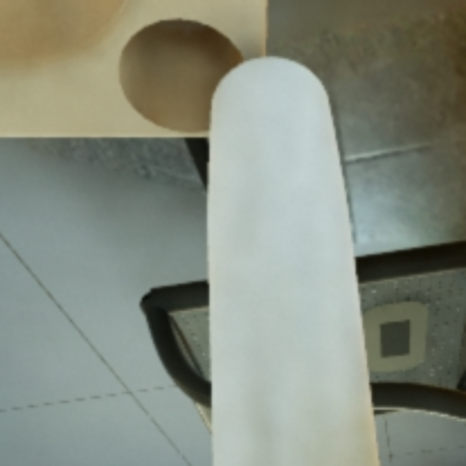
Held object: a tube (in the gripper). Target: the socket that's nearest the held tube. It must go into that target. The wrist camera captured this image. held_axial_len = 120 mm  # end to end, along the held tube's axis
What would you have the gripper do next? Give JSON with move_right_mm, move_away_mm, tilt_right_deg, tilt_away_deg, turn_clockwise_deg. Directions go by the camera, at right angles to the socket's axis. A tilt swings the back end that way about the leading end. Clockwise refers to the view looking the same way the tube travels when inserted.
{"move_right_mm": -10.7, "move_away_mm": -1.3, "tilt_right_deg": 0, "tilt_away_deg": 4, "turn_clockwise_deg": 0}
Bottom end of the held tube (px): [270, 110]
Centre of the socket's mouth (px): [184, 79]
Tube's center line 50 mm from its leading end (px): [295, 457]
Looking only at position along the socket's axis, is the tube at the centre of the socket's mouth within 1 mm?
No
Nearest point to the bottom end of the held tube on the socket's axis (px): [185, 102]
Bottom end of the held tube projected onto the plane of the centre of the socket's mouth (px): [268, 88]
